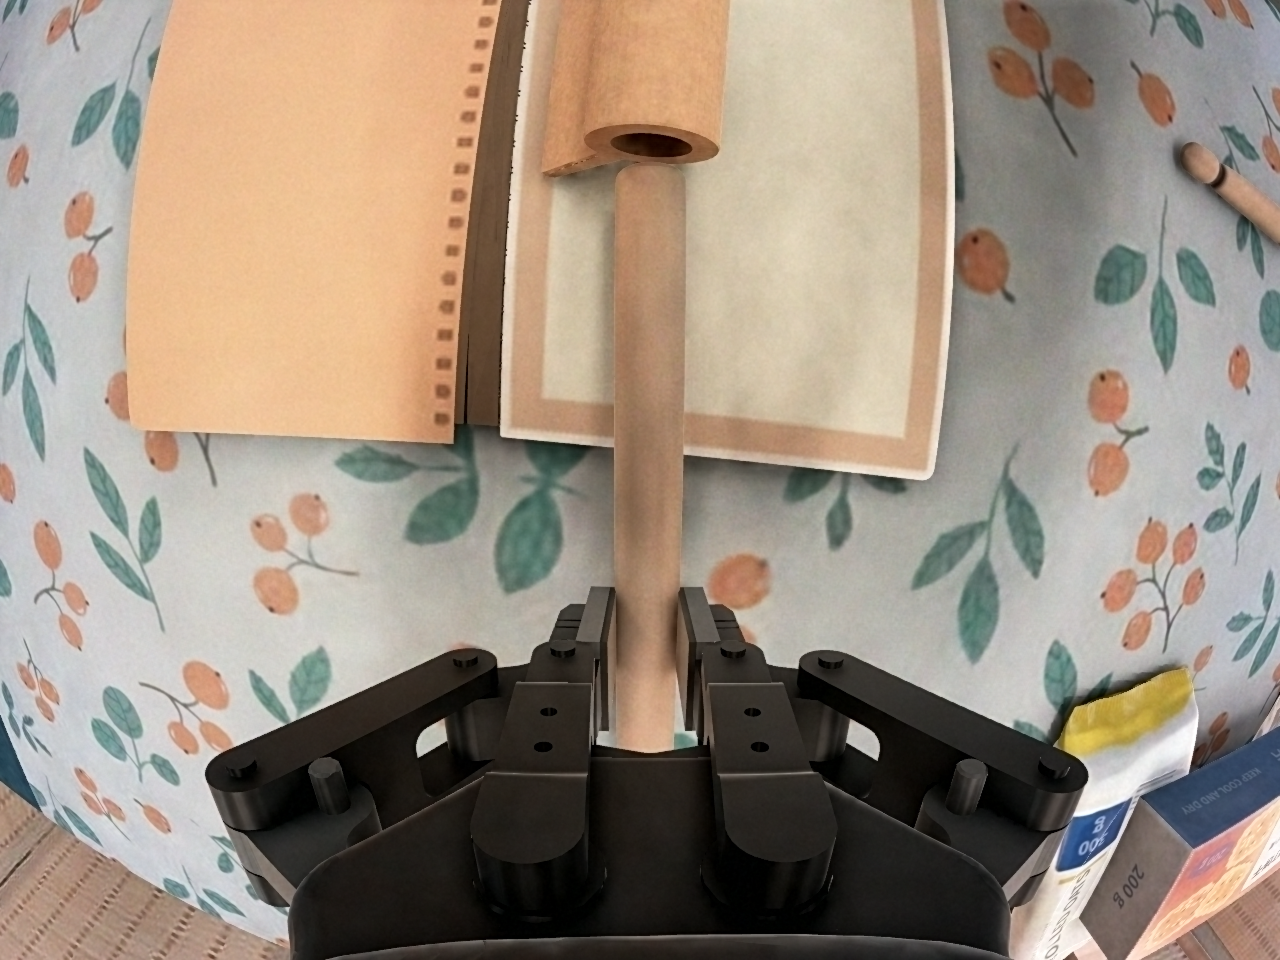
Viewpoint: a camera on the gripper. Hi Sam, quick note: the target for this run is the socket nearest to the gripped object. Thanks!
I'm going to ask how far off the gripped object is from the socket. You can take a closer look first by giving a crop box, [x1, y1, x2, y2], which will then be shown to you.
[410, 50, 810, 450]
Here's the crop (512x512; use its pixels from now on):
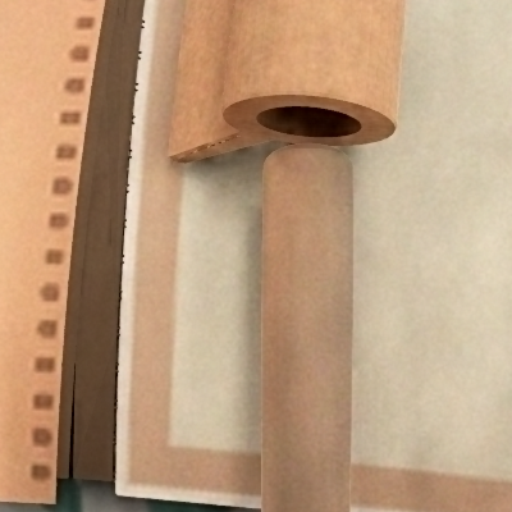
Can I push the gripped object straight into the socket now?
Not yet. Tilt the gripped object's rear end 4° left, pivoting on its leading end. Move the gripped object 4.3 mm closer to the camera. Then push it straight in.
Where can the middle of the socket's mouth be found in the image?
(308, 122)
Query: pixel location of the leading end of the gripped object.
(308, 146)
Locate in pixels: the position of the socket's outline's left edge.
(256, 118)
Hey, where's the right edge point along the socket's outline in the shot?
(361, 127)
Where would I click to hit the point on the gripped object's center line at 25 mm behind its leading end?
(307, 276)
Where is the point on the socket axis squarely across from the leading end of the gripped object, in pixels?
(307, 140)
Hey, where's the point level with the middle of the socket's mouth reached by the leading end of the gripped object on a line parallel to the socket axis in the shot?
(310, 129)
